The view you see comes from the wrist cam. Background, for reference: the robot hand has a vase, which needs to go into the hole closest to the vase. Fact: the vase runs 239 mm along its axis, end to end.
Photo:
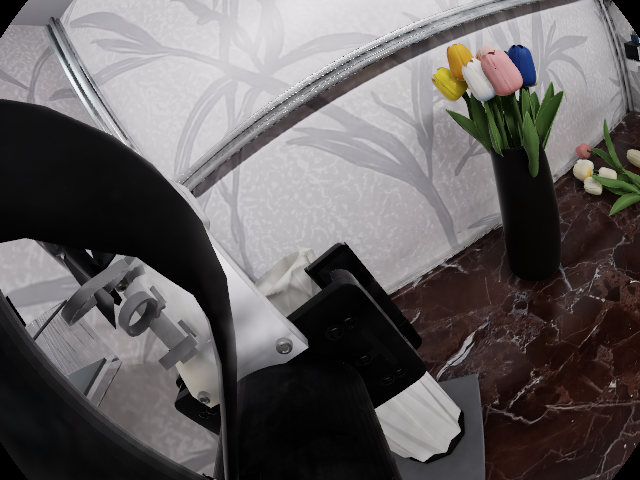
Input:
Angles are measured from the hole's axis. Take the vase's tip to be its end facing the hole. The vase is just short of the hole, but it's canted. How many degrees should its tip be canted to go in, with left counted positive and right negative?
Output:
+7°
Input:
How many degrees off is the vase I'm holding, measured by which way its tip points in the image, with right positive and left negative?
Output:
7°
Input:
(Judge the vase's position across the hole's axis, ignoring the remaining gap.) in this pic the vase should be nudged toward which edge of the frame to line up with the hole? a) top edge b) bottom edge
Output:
a
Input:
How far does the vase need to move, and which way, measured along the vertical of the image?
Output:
4.9 mm toward the top
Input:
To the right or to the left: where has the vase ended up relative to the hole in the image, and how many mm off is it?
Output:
To the right, 2.8 mm
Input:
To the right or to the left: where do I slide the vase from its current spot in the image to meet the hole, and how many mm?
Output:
To the left, 2.8 mm
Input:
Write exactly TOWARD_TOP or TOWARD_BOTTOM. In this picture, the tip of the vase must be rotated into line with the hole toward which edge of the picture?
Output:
TOWARD_TOP
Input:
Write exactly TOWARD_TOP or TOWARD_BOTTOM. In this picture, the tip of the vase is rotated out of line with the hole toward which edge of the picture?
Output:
TOWARD_BOTTOM
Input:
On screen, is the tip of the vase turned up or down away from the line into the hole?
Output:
down
